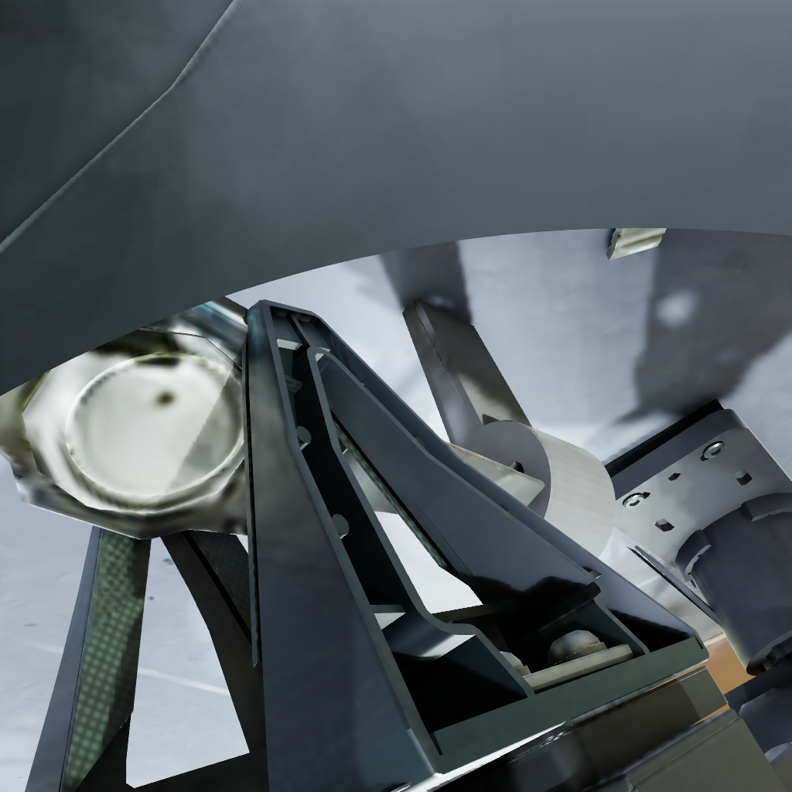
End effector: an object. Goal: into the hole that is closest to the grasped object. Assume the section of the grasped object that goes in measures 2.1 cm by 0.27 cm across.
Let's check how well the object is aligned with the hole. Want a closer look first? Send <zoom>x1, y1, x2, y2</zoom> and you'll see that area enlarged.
<zoom>420, 390, 670, 640</zoom>
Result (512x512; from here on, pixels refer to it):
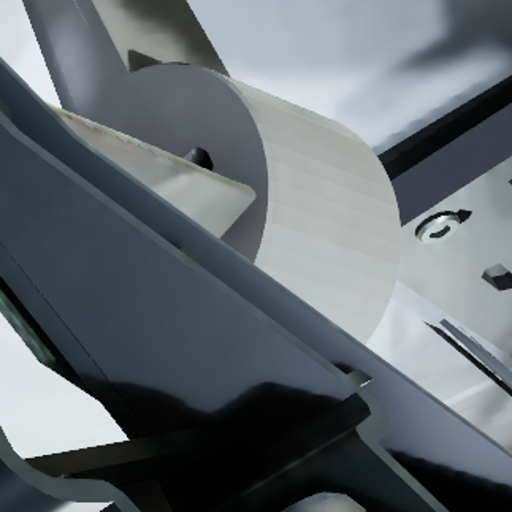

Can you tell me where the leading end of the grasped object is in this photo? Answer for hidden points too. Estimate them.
(200, 253)

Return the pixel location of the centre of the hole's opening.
(145, 209)

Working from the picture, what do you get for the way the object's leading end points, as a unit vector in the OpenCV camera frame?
[0.73, 0.30, 0.62]

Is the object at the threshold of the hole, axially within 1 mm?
yes

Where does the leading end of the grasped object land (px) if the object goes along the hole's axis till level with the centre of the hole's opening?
(204, 254)

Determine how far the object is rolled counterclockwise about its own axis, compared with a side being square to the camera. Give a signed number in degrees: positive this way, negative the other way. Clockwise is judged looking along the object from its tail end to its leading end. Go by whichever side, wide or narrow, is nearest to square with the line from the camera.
-29.0

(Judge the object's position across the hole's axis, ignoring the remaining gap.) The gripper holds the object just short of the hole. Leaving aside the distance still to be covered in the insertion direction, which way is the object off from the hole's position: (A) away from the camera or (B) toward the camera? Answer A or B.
B

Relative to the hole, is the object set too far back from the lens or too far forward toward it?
Too far forward toward the lens, 11 mm.

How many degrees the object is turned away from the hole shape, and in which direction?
11.6° counterclockwise

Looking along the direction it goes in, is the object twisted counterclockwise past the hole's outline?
Yes.
